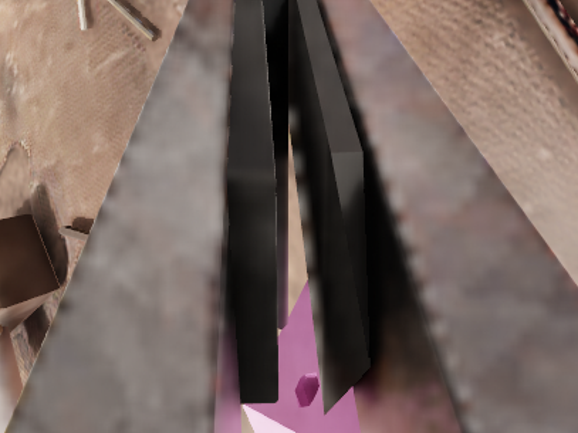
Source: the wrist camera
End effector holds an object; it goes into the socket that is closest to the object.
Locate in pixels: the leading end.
[283, 325]
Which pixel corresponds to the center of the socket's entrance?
[306, 389]
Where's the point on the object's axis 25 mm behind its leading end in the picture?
[277, 210]
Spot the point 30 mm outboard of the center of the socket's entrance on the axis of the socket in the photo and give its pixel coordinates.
[269, 278]
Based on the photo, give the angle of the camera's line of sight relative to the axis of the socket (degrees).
29
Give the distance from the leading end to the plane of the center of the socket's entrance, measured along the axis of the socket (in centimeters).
1.76
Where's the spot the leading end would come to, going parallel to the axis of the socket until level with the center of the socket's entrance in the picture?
[304, 385]
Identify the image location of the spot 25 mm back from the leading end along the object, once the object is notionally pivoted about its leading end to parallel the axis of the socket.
[247, 215]
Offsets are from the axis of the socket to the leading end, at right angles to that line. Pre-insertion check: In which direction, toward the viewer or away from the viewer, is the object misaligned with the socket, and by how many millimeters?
Away from the viewer, 0.7 mm
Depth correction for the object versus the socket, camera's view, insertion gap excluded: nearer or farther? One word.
nearer
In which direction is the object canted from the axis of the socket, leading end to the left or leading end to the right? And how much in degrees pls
10 deg left
